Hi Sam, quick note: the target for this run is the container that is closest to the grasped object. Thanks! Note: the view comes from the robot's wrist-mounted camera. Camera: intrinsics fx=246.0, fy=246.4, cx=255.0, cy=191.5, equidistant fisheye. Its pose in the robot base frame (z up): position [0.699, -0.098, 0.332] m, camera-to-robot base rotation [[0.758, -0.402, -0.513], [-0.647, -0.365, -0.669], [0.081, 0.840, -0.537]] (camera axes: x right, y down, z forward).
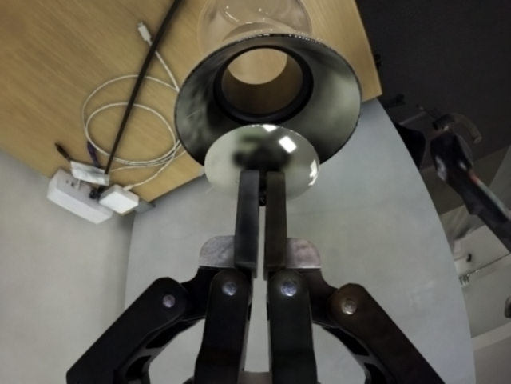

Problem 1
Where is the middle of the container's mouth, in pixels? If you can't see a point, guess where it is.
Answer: [272, 124]
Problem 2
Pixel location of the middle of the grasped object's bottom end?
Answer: [261, 160]
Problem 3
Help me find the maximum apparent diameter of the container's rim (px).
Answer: 182 px
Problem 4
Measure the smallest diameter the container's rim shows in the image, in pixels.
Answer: 139 px
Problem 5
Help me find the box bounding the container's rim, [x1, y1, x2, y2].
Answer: [179, 37, 360, 178]
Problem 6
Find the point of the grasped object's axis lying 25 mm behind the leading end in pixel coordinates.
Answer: [261, 204]
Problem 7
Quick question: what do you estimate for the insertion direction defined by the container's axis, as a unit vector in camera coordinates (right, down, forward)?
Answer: [-0.08, -0.84, 0.54]
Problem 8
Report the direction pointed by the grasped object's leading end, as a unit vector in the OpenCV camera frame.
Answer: [0.02, -0.78, 0.63]
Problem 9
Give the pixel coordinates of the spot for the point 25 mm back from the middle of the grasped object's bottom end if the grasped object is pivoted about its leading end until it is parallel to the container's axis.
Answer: [267, 208]
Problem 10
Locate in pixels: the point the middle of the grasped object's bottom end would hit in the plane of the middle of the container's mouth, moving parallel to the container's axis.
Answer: [260, 151]
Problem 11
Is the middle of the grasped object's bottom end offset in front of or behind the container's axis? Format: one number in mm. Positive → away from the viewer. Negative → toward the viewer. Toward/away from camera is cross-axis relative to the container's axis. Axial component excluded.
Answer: 16.3
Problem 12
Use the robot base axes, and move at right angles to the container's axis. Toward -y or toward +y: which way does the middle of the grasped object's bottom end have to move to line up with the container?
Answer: +y
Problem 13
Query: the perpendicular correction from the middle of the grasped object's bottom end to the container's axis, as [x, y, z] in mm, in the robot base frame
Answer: [14.8, 9.9, 0.0]
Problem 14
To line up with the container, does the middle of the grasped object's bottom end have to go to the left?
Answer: no
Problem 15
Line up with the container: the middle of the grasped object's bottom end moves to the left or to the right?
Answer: right
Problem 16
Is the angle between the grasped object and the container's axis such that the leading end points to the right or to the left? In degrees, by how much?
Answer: right, 5 deg
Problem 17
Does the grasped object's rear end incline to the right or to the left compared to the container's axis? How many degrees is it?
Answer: left, 5 deg
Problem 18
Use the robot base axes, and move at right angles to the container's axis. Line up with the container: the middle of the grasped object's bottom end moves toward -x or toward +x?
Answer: +x
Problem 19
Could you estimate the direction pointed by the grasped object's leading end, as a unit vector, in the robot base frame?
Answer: [0.00, -0.15, -0.99]
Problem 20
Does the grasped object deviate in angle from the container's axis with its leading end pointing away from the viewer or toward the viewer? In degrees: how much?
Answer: away, 7 deg
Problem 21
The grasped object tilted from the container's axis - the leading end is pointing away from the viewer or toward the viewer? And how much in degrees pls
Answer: away, 7 deg
